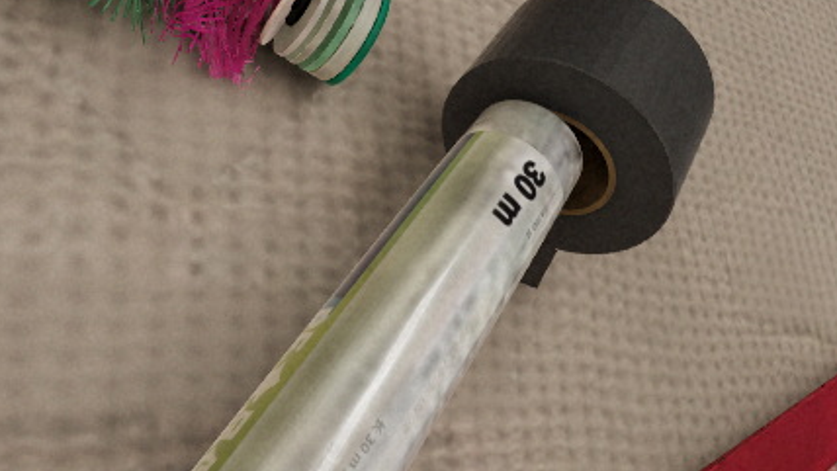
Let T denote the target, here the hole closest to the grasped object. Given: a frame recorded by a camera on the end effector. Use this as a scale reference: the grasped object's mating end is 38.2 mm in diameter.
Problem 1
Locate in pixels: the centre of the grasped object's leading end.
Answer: (529, 146)
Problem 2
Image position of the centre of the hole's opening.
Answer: (550, 163)
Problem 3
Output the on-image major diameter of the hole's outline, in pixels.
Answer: 122
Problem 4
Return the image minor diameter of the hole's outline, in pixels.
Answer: 85
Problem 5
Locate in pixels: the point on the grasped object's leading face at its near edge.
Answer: (552, 109)
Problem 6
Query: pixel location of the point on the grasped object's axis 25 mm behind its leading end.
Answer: (495, 194)
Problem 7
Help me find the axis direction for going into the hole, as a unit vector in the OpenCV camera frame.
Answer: [0.47, -0.61, 0.63]
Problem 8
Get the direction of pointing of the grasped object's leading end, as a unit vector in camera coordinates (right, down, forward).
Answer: [0.49, -0.60, 0.64]
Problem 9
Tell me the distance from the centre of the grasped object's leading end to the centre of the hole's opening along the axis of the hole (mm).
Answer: 1.6
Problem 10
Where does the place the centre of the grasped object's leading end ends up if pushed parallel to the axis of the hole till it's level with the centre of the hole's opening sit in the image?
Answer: (531, 143)
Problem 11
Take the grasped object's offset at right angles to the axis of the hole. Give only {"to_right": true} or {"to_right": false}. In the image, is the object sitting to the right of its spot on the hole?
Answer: {"to_right": false}
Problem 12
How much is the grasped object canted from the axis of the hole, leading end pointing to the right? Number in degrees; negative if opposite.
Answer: 1
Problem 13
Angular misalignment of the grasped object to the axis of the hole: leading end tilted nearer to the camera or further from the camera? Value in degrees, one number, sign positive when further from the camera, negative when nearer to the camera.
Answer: 1
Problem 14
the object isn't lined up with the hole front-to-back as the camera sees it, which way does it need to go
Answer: back, away from the camera
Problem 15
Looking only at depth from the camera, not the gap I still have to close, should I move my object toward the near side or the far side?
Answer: Toward the far side.
